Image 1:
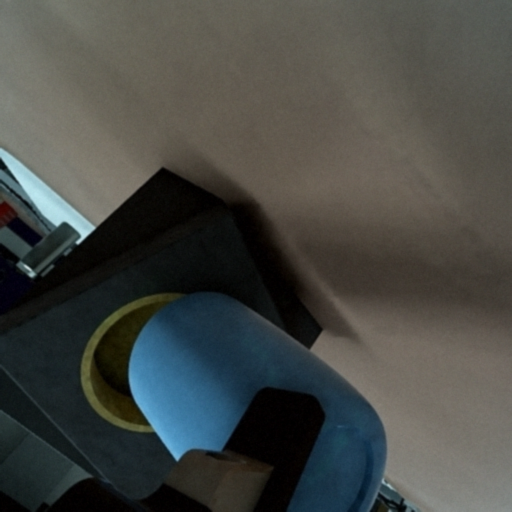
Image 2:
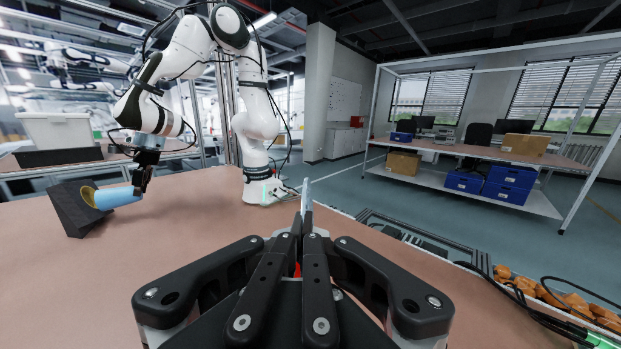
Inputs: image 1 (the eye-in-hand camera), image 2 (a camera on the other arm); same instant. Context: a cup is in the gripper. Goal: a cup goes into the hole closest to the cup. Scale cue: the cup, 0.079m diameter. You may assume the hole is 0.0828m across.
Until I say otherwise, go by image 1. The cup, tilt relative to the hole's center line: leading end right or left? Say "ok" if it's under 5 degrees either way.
left
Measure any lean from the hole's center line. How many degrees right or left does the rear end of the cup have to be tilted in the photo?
12° left.
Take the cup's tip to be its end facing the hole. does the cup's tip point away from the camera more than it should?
yes
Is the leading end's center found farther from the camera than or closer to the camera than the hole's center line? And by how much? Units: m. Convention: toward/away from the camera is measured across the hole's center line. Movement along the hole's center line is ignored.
closer, 0.0046 m
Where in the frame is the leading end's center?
x=200, y=359
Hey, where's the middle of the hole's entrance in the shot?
x=166, y=365
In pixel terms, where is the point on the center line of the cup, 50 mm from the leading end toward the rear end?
x=241, y=398
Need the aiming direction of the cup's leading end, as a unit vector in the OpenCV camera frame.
[-0.50, -0.10, 0.86]
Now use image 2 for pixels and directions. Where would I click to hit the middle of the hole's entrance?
x=92, y=197
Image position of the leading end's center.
x=100, y=200
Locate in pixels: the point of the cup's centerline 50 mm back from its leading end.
x=119, y=196
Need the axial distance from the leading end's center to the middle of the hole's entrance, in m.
0.0126 m
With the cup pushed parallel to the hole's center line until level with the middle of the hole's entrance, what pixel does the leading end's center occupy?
x=96, y=202
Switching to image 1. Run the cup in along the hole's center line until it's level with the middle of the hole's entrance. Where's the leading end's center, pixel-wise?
x=196, y=348
